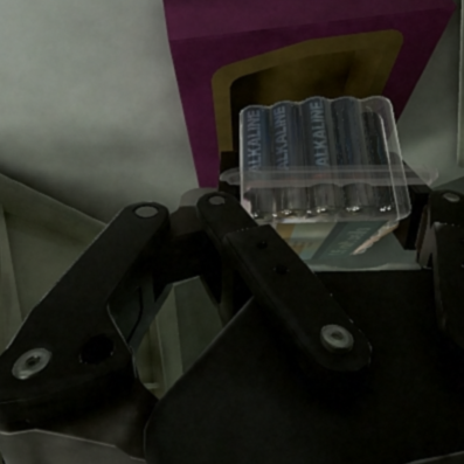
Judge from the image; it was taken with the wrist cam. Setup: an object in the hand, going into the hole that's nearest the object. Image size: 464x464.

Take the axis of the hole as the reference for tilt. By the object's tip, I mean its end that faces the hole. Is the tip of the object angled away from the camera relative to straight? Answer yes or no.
no
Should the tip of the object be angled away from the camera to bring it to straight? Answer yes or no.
yes
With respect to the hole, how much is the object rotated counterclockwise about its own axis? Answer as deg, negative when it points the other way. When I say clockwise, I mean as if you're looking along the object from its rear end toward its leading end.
1
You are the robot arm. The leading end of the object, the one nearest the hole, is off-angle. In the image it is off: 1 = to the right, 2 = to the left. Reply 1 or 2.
1
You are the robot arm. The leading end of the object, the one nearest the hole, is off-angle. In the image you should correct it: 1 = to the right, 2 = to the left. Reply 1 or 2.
2
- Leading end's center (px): (305, 138)
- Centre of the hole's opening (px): (298, 116)
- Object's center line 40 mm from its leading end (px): (313, 231)
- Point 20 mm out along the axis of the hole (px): (311, 154)
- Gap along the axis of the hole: 12.4 mm
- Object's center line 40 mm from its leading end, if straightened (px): (334, 224)
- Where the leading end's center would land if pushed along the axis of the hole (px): (298, 115)
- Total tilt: 13 degrees
